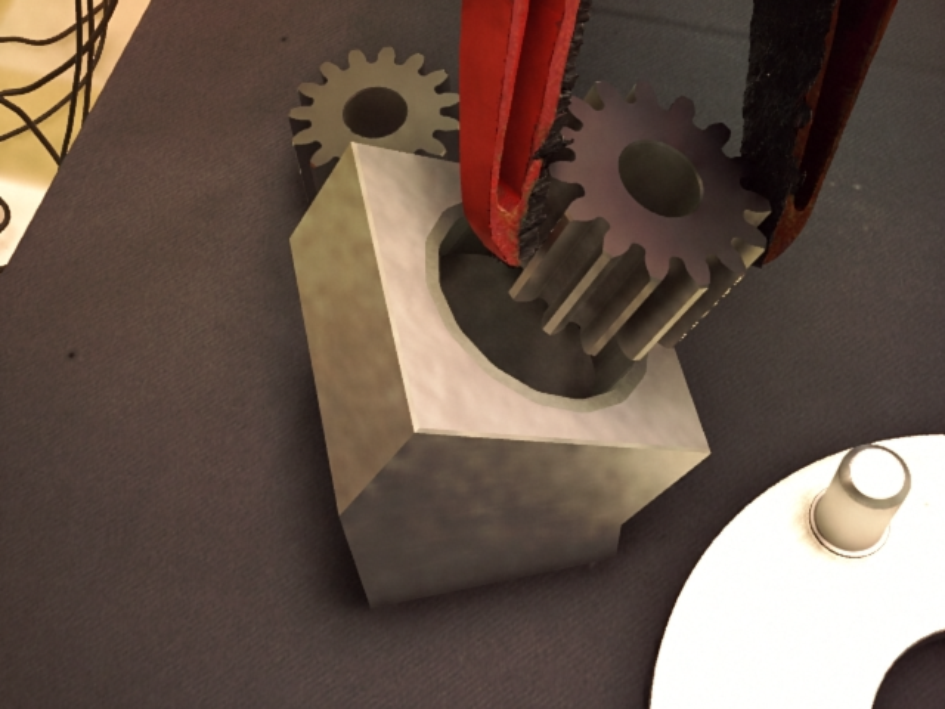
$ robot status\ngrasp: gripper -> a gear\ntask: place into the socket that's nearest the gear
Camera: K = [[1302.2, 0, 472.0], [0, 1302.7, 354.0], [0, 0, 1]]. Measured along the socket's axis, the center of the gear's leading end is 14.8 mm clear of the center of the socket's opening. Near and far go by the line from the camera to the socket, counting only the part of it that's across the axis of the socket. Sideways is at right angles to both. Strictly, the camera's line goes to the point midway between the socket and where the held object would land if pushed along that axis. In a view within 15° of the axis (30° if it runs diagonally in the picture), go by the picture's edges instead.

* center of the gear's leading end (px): (597, 259)
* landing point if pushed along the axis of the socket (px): (555, 304)
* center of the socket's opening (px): (540, 299)
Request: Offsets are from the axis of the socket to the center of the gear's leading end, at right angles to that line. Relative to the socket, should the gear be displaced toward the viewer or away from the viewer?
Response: Toward the viewer
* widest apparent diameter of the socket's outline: 230 px
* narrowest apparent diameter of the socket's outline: 150 px
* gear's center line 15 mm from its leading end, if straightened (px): (644, 208)
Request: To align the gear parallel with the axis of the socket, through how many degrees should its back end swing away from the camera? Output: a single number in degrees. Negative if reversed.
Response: 10
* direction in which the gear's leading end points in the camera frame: [-0.34, 0.47, 0.81]
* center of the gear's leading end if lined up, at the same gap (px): (582, 253)
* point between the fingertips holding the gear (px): (621, 256)
